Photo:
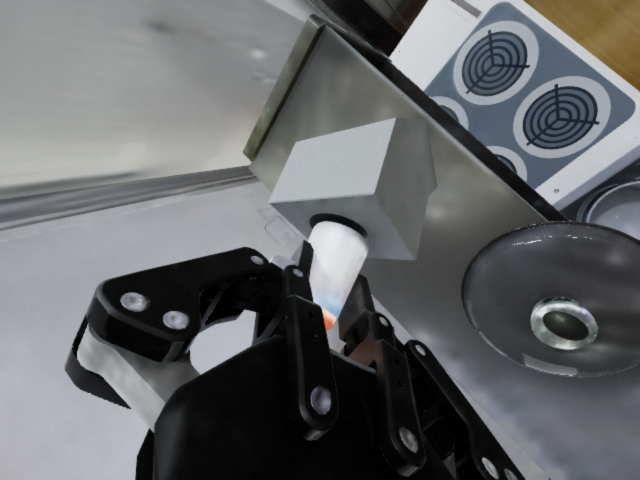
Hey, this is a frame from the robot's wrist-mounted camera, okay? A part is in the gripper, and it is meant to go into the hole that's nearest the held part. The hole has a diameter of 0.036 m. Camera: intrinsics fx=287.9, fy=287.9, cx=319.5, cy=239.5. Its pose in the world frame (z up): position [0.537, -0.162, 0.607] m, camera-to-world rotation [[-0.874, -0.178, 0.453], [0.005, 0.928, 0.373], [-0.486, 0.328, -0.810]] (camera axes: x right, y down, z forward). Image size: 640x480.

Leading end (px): [341, 238]
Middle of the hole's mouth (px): [338, 230]
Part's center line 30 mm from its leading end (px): [321, 282]
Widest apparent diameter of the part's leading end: 59 px
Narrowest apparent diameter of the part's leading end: 25 px
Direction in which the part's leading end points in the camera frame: [0.39, -0.83, 0.40]
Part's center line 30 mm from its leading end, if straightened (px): [326, 284]
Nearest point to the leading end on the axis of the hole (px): [337, 234]
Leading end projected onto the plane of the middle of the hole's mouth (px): [342, 234]
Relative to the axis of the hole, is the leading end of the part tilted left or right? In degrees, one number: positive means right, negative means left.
5
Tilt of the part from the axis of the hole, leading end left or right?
Right
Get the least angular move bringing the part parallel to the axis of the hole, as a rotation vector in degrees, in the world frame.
[-3, -3, 3]
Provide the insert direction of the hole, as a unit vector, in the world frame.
[0.06, -0.66, -0.75]
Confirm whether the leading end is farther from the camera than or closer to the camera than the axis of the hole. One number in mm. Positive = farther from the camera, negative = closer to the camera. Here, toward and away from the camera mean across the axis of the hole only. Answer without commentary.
3.7
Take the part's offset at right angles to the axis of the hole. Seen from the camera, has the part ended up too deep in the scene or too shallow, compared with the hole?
Too deep
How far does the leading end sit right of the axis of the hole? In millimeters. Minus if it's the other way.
3.2
